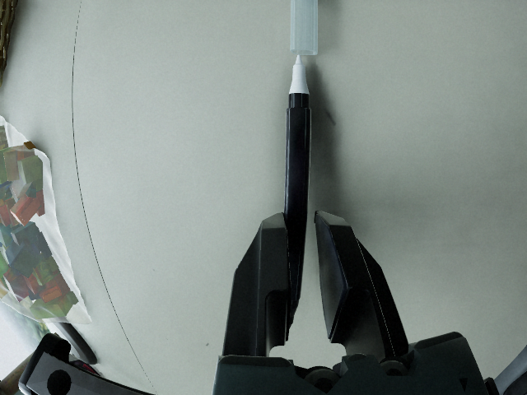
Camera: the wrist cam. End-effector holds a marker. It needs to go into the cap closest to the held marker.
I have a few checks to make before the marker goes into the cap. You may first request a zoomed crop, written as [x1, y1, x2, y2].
[240, 20, 340, 120]
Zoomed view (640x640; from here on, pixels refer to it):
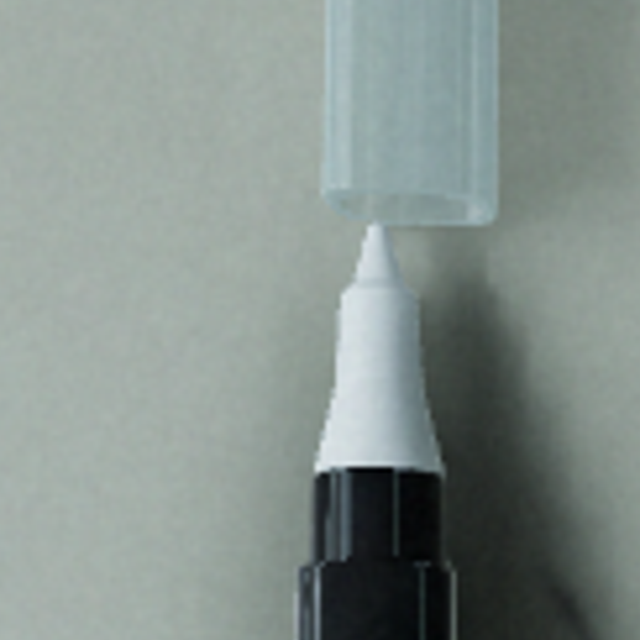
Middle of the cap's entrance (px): (411, 208)
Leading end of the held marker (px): (378, 221)
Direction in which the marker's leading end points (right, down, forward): [0.01, -0.97, -0.23]
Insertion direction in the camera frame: [0.02, -0.93, -0.36]
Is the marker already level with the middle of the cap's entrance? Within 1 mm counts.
Yes
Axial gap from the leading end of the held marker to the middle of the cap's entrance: 0.5 mm
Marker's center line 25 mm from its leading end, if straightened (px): (366, 599)
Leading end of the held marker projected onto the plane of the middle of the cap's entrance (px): (378, 213)
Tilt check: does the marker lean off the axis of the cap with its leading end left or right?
Left
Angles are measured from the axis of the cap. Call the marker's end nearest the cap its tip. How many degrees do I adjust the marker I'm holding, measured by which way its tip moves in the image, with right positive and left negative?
2°
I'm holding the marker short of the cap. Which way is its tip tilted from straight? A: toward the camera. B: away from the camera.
B
